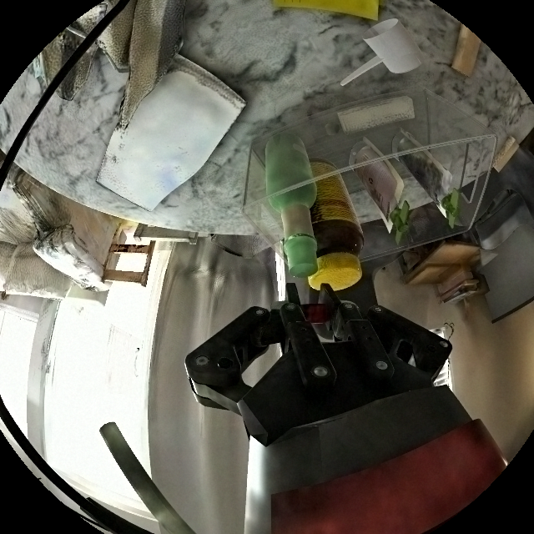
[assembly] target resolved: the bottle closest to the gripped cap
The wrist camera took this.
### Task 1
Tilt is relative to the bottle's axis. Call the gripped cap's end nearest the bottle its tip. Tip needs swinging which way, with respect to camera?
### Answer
Away from the camera.
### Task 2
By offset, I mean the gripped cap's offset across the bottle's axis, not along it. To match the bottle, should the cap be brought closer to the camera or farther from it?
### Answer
Closer
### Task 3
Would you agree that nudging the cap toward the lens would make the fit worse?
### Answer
No
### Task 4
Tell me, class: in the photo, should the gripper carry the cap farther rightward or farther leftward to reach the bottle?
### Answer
It should carry it farther leftward.
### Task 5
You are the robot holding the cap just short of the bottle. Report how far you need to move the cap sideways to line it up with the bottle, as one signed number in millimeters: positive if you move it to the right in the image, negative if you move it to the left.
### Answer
-2 mm
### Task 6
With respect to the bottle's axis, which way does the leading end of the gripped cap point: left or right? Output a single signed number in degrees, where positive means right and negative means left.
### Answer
4.2
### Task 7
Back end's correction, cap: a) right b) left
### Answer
a
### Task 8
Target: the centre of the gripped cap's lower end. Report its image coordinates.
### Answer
(310, 305)
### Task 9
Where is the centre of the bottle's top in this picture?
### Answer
(303, 270)
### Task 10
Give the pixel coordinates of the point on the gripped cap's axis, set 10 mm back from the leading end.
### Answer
(310, 319)
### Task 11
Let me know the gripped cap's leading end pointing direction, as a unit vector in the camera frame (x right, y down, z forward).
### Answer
[0.00, -0.96, 0.27]
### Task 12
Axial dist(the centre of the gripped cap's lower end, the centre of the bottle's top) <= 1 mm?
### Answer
no
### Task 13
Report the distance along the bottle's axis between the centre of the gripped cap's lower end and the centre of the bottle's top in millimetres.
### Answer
23 mm
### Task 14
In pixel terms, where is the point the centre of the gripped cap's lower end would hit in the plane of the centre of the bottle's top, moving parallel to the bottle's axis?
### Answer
(307, 276)
